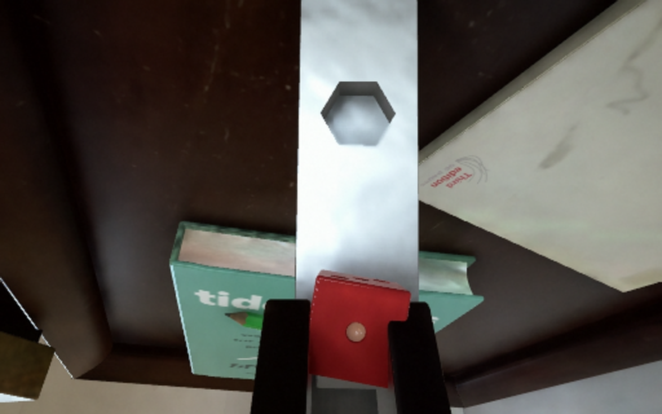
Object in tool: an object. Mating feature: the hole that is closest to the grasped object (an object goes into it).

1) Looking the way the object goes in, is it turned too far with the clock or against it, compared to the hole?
With it
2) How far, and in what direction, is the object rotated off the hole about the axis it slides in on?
9 degrees clockwise
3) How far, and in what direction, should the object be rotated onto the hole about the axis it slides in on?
9 degrees counterclockwise
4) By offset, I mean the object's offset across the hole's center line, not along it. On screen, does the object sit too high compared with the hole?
Yes
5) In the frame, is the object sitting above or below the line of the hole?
Above
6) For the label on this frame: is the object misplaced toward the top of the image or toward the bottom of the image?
Top
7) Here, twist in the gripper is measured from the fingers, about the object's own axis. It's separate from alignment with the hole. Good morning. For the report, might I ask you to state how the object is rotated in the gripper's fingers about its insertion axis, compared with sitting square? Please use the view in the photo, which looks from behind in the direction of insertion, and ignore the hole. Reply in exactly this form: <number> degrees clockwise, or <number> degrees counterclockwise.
10 degrees clockwise
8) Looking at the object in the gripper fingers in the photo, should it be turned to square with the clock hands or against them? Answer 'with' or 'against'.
against
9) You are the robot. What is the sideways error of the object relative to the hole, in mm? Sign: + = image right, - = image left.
-0.9 mm
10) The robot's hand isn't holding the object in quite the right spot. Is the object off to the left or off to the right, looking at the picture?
It's off to the left.
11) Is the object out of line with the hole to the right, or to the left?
left
